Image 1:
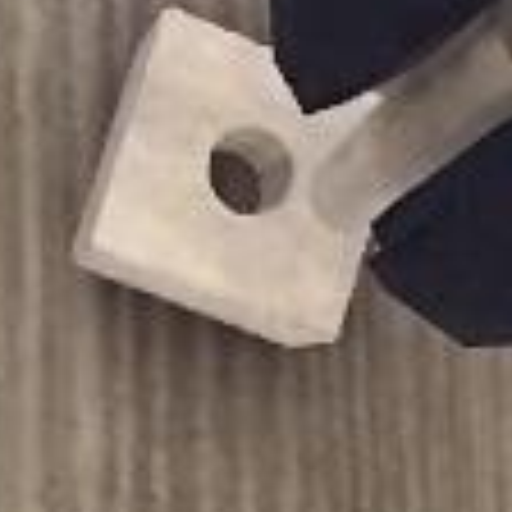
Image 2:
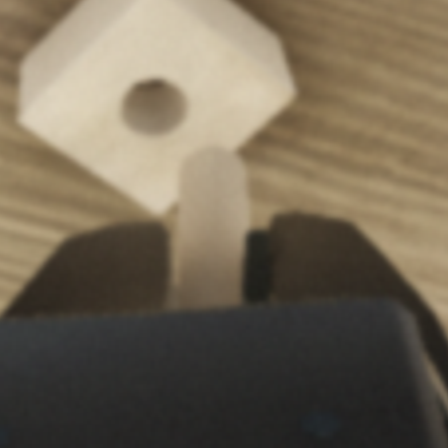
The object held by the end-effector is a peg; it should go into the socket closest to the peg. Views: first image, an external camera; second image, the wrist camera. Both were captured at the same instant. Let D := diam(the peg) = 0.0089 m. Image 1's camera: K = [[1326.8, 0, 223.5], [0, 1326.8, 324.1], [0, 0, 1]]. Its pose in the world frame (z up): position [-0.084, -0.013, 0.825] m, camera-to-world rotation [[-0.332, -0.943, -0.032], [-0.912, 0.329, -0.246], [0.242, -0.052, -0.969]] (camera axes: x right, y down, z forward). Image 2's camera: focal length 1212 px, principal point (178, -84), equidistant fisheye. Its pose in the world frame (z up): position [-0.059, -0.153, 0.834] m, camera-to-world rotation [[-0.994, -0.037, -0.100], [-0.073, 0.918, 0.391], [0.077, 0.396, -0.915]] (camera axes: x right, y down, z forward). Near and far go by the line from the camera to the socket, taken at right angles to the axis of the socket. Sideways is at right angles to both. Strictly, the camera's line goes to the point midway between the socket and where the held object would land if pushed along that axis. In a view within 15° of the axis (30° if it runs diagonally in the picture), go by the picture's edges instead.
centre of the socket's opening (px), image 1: (251, 170)
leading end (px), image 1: (349, 192)
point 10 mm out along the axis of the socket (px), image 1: (277, 154)
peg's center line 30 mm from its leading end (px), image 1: (466, 101)
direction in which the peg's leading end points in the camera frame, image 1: [-0.20, 0.13, 0.97]
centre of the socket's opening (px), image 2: (154, 109)
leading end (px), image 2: (212, 170)
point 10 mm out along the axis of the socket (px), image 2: (158, 147)
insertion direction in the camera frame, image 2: [-0.08, -0.40, 0.92]
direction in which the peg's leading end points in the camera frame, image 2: [0.01, -0.40, 0.92]
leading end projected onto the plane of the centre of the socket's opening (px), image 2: (199, 95)
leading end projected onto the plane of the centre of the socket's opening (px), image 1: (292, 217)

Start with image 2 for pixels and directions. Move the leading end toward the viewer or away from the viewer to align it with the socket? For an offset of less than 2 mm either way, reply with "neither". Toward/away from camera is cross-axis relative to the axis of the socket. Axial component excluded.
neither

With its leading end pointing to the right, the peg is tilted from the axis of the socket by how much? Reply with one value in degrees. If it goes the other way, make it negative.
+5

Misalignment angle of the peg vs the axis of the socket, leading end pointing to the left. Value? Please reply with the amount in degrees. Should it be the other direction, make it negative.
-5
